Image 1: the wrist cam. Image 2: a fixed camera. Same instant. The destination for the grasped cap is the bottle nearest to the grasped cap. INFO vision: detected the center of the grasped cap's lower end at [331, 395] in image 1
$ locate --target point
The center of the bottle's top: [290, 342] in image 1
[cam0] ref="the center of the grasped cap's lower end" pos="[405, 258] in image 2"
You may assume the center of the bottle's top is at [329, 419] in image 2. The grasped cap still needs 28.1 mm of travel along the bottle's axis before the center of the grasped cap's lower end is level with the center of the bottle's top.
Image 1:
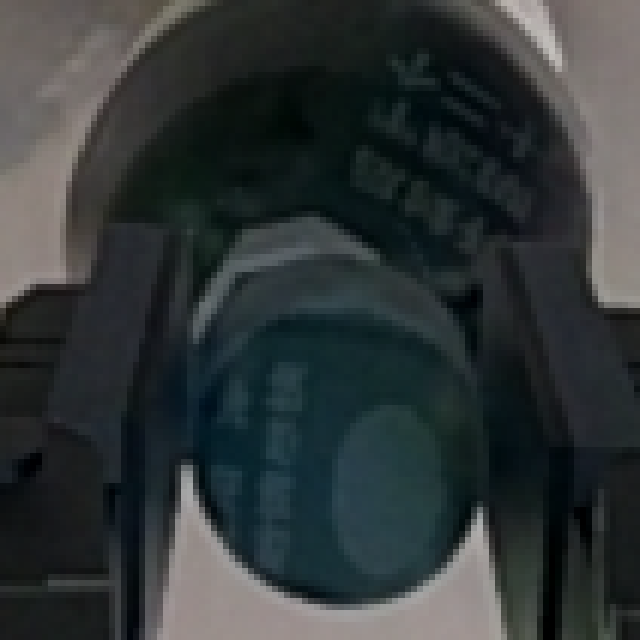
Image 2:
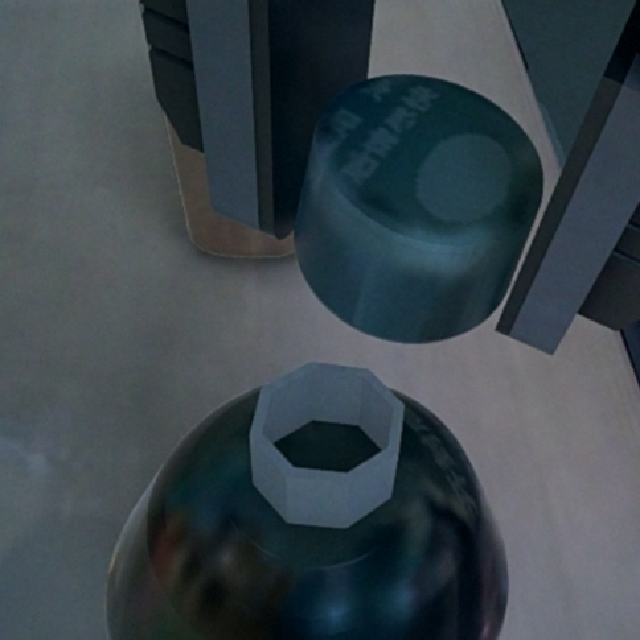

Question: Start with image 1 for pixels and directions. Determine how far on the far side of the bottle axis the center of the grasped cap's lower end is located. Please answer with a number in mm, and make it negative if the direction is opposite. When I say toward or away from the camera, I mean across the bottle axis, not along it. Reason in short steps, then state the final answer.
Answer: Image 1: leading end at [331, 395], bottle at [290, 342]
Image 2: leading end at [405, 258], bottle at [329, 419]
Let g be the gap along the axis, d the offset away from image 1's camera, and s the offset to the right in image 1
s ≈ 4.7 mm
In image 1 it looks 3.0 mm out along the axis: 0.3 g + 0.95 d - 0.04 s = 3.0
In image 2 it looks 17.8 mm out along the axis: 0.58 g - 0.67 d - 0.46 s = 17.8
Solving: g = 28.1 mm, d = -5.5 mm
Answer: -5.5
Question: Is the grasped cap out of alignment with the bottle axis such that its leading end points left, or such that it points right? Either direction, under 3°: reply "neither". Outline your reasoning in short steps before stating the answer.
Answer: Leading end at [331, 395]
10 mm back along its center line: [335, 441]
If it were straight, that would be at [323, 436]
The difference has a component of 13.5 px right
At about 13.03 px/mm, that's 13.5 / 13.03 = 1.0 mm
Its rear end leans asin(1.0 / 10) = 6° that way, so its leading end points left
Answer: left
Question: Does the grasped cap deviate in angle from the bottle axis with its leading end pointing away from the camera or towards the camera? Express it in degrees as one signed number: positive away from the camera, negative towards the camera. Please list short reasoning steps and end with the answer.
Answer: If it were straight, the grasped cap would be seen about 19° from end-on
It's seen about 20° from end-on
Its rear end leans 20 - 19 = 1° away from the camera, so its leading end points towards the camera
Answer: -1
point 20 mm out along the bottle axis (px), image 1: [269, 410]
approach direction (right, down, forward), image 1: [0.13, -0.09, 0.99]
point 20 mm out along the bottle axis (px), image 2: [335, 317]
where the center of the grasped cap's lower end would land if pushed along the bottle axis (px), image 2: [385, 409]
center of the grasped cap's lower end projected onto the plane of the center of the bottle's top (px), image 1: [351, 301]
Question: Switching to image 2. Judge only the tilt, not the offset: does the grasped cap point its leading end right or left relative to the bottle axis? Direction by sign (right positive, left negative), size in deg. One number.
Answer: -5
